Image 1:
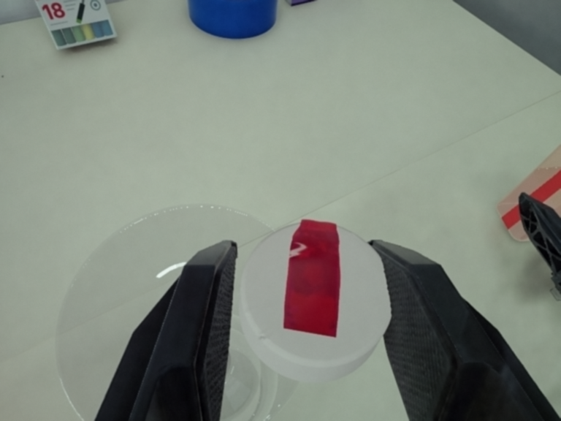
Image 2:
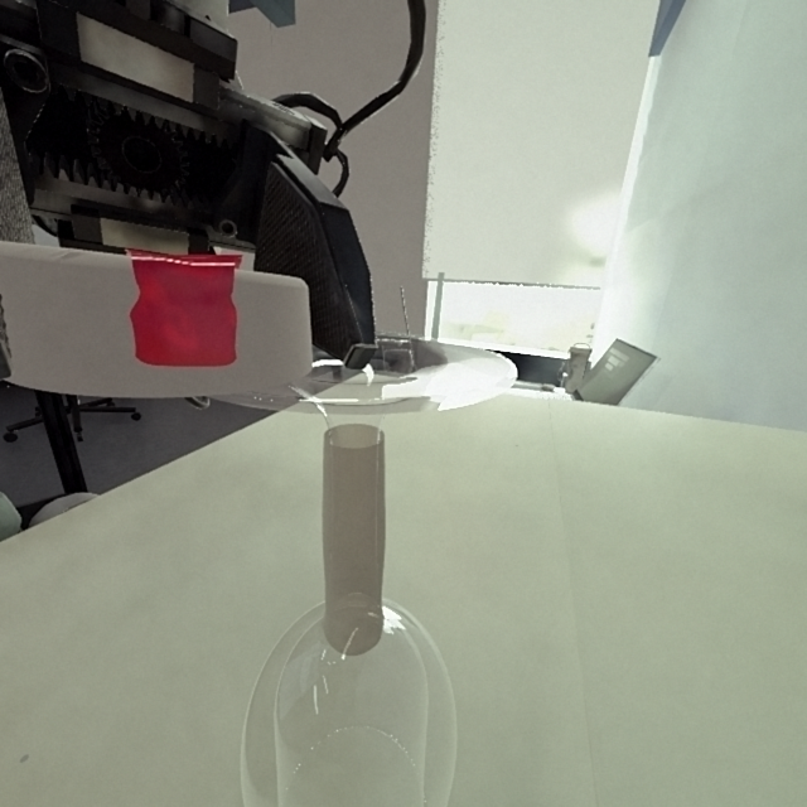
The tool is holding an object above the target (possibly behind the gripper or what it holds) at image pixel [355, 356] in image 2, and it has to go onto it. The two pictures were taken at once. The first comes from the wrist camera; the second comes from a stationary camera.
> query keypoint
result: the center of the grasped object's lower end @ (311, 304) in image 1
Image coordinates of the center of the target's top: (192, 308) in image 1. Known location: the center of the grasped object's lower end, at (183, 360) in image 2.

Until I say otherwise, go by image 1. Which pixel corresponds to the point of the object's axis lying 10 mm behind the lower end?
(315, 290)

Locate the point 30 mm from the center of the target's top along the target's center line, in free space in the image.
(176, 262)

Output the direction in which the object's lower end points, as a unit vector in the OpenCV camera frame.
[-0.03, 0.56, 0.83]

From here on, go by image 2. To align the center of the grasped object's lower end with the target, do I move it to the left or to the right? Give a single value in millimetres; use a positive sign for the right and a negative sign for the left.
30

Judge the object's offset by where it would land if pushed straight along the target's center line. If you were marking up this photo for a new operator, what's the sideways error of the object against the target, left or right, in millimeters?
Left, 30 mm

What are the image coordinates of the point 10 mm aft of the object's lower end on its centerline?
(178, 296)

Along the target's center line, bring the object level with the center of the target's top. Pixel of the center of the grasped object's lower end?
(185, 375)

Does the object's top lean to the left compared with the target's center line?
no

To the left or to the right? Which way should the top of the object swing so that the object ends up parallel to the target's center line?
left

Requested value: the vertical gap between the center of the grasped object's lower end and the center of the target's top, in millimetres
2

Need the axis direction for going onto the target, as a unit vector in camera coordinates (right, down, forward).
[-0.05, 0.95, 0.32]

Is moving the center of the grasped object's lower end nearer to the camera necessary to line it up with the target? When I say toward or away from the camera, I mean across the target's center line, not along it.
no

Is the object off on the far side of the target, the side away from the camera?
No

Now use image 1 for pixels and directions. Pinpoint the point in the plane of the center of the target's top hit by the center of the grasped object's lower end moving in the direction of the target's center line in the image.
(310, 307)
